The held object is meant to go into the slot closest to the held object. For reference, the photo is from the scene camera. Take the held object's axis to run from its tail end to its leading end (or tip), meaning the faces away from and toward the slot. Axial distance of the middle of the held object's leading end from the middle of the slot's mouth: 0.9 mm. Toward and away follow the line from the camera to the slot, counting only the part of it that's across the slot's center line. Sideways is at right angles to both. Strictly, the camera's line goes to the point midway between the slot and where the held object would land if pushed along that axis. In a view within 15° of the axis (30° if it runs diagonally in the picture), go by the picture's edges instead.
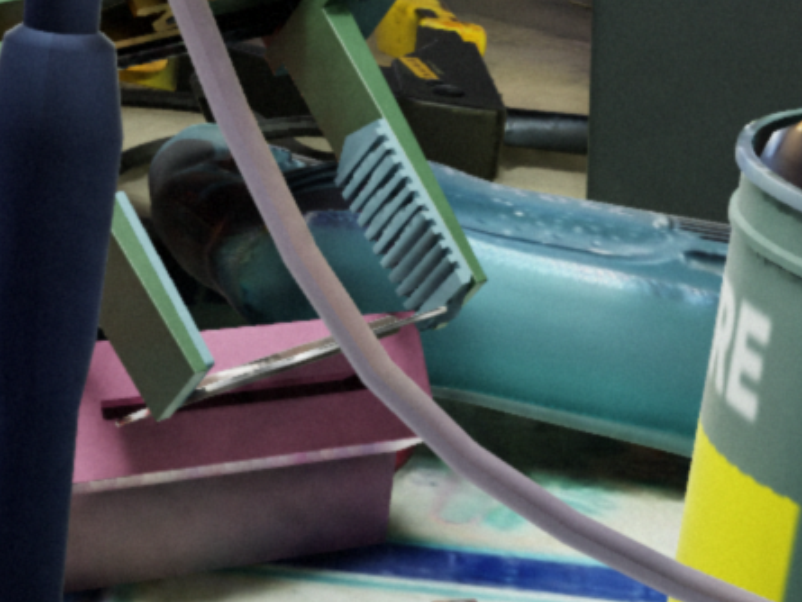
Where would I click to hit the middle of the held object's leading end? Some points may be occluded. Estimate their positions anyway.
[239, 383]
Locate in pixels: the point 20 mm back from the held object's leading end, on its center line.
[280, 366]
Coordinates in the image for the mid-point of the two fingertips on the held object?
[324, 345]
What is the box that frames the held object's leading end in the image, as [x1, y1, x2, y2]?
[114, 347, 355, 421]
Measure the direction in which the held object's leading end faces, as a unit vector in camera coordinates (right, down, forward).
[-0.56, 0.20, 0.80]
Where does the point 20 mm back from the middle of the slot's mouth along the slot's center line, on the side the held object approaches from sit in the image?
[280, 377]
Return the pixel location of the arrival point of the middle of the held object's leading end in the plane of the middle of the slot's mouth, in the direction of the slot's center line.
[237, 384]
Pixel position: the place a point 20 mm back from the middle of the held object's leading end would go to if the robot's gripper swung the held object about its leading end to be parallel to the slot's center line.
[279, 365]
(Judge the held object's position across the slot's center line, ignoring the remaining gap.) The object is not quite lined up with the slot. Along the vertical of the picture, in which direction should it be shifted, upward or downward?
Downward
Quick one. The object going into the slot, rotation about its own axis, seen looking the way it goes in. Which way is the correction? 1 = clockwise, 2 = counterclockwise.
1
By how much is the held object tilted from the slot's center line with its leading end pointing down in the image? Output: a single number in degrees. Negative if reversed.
-1
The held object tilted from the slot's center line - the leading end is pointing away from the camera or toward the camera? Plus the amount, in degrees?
0°
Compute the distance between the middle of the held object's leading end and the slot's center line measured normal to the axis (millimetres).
2.7
